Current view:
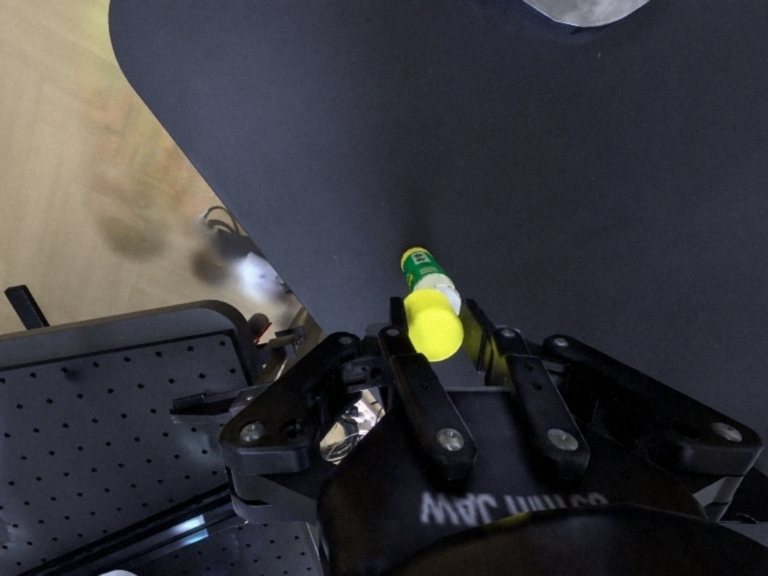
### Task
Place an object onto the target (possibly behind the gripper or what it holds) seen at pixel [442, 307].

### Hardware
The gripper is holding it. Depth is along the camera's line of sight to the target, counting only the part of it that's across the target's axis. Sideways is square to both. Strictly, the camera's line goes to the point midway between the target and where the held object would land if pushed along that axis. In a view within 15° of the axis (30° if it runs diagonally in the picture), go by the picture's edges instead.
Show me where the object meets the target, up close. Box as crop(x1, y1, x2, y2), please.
crop(340, 260, 490, 410)
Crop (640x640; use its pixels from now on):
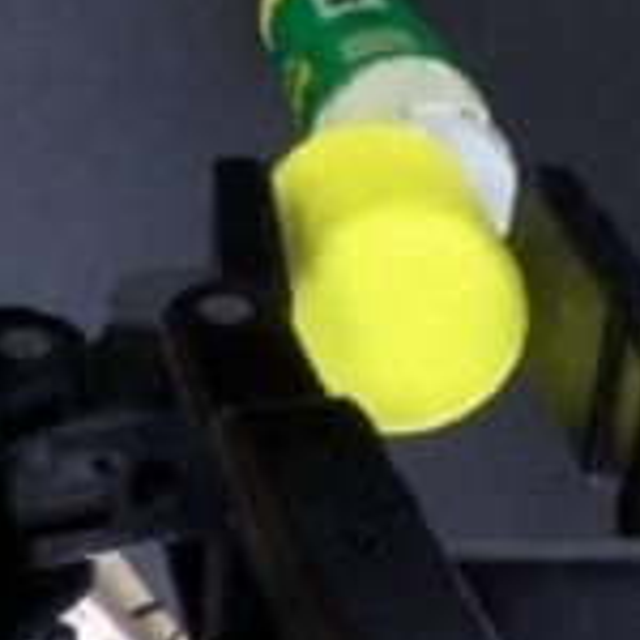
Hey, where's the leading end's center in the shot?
(366, 225)
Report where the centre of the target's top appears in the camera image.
(435, 202)
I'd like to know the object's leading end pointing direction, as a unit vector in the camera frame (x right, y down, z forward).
[-0.03, -0.34, 0.94]
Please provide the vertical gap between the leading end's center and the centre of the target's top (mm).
10.0 mm
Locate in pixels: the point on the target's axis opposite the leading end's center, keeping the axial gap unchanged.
(451, 230)
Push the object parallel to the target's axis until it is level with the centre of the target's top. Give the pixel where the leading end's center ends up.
(354, 197)
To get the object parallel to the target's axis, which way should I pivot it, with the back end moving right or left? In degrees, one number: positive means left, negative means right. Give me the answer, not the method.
-1.3
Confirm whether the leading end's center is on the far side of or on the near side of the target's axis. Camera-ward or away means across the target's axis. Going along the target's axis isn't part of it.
Near side
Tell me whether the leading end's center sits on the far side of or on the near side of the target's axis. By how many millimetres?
Near side, 6.3 mm
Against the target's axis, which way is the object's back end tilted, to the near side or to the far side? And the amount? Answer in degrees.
0.0°
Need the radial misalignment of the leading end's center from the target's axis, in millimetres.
12.1 mm
